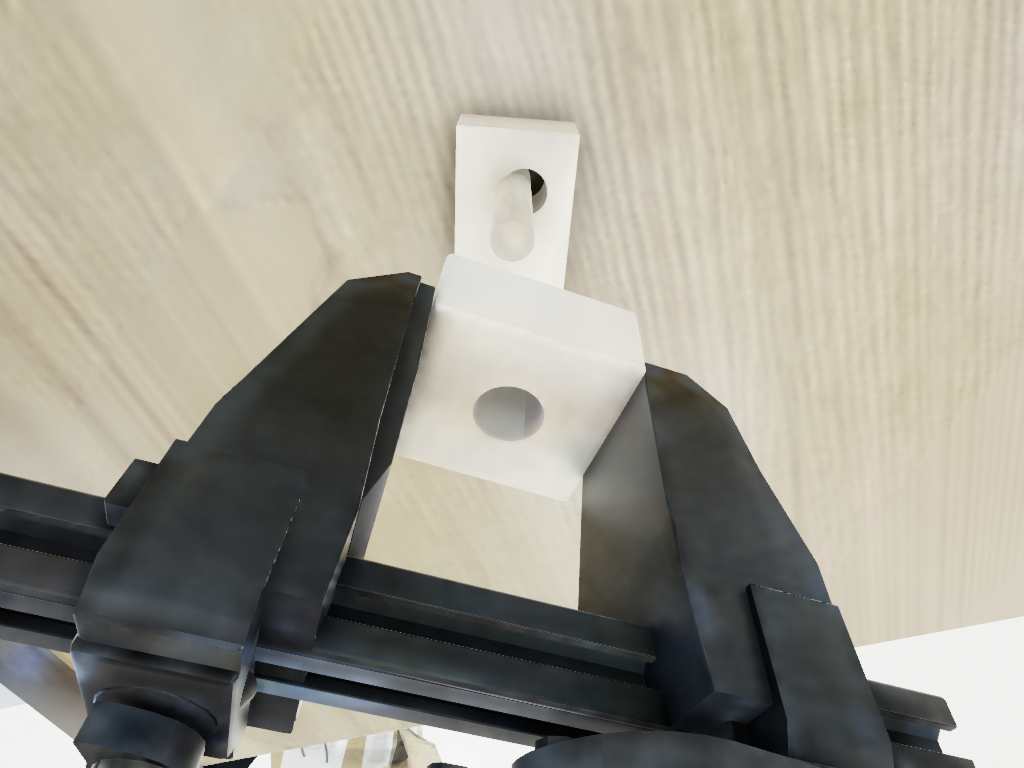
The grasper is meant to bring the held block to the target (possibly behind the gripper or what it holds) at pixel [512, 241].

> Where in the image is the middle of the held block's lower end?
(514, 355)
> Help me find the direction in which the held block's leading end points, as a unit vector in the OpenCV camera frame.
[0.06, -0.62, 0.78]
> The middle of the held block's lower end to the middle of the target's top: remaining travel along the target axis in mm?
34.0 mm
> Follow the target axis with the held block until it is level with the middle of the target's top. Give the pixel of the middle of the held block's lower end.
(514, 274)
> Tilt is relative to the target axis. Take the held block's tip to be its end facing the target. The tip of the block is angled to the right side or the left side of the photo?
It is angled to the right side.
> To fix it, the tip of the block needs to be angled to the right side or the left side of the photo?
It needs to be angled to the left side.
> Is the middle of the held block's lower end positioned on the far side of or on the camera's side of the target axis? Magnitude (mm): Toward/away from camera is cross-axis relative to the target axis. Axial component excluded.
7.1 mm to the far side
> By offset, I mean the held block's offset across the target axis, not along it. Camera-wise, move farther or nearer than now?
Nearer
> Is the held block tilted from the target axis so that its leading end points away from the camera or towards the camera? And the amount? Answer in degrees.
5.6° towards
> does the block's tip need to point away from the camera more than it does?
yes
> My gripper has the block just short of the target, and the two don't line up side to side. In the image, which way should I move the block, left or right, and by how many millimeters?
Left, 0.6 mm
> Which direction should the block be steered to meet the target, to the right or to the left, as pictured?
It should be steered to the left.
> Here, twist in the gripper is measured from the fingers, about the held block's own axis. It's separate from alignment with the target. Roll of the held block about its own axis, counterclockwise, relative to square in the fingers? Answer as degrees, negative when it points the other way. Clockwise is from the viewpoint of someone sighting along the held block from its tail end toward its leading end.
-0.3
